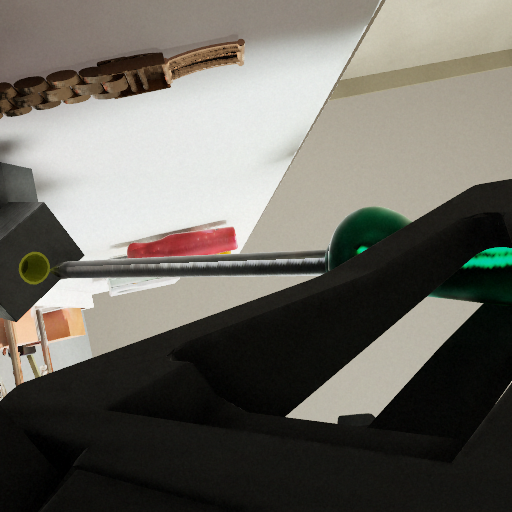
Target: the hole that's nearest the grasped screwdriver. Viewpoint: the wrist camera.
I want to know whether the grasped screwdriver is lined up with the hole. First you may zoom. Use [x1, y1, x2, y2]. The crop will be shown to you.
[0, 200, 100, 300]
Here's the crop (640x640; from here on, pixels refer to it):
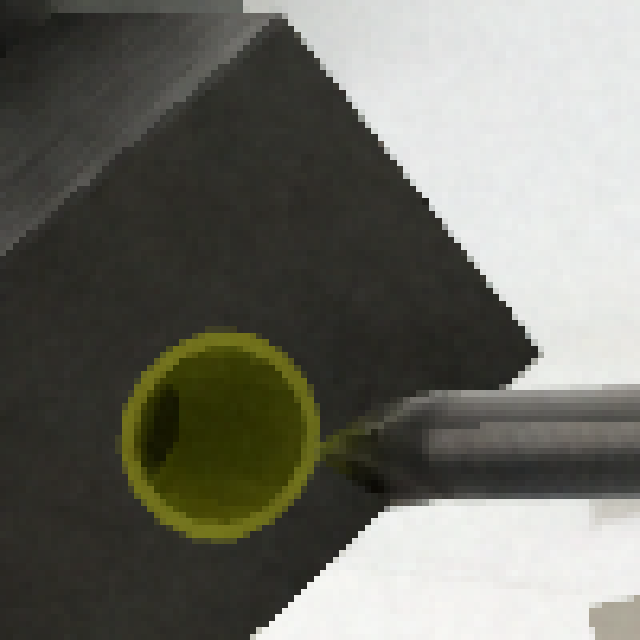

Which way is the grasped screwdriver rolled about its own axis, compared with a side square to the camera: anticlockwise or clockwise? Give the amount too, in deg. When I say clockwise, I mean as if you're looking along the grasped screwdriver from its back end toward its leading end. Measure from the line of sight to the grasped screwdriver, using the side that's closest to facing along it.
anticlockwise, 35.0°

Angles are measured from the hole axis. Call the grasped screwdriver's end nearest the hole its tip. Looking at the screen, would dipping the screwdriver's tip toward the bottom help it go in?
No

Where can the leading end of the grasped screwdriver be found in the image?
(319,451)

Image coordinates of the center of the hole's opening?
(222,435)

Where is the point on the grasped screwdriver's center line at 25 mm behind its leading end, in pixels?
(570,443)

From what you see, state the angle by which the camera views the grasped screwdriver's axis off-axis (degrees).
27.2°

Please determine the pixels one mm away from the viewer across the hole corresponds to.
17.3

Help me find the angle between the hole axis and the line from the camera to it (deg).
27.6°

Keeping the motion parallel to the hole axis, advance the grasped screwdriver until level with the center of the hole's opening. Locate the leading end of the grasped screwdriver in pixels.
(221,436)

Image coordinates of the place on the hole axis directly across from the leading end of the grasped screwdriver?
(320,450)

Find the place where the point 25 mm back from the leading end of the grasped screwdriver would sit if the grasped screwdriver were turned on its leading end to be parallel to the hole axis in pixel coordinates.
(581,490)

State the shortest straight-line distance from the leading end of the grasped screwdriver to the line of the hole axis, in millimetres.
0 mm
